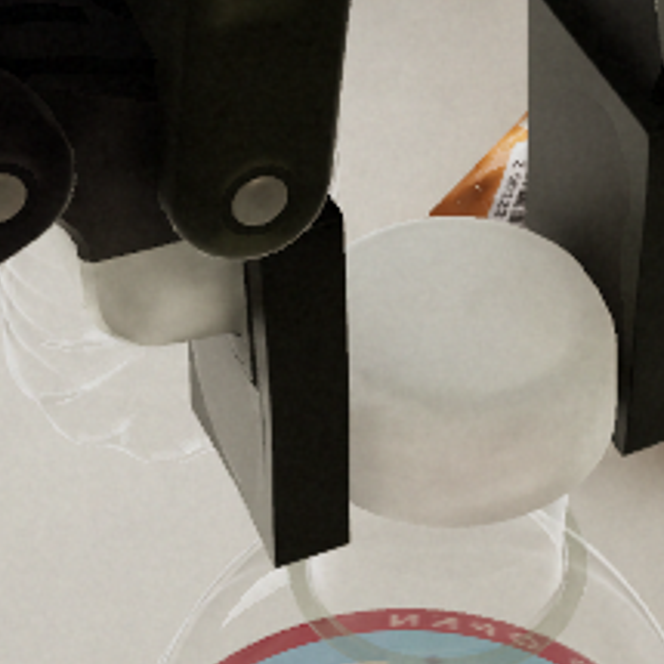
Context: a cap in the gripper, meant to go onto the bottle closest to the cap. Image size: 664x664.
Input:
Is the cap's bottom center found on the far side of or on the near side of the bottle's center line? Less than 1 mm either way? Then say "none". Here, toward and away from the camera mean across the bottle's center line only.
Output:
Far side

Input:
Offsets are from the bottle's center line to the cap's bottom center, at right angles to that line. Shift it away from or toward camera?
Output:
Toward

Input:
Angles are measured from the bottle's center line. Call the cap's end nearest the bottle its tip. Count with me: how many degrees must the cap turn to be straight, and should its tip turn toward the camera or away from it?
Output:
2 degrees, away from the camera.

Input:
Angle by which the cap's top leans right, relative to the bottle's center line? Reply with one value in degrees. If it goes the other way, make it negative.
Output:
-3

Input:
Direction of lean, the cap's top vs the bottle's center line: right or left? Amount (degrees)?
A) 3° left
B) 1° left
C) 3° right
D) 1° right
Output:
A
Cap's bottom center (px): (453, 411)
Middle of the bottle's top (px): (442, 482)
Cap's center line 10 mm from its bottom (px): (452, 328)
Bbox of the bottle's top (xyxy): [315, 391, 568, 580]
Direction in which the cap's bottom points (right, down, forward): [-0.06, 0.72, 0.70]
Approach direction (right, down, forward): [-0.12, 0.69, 0.71]
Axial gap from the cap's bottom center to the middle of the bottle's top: 7.7 mm
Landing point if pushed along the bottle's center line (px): (448, 469)
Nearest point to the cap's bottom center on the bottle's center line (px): (447, 424)
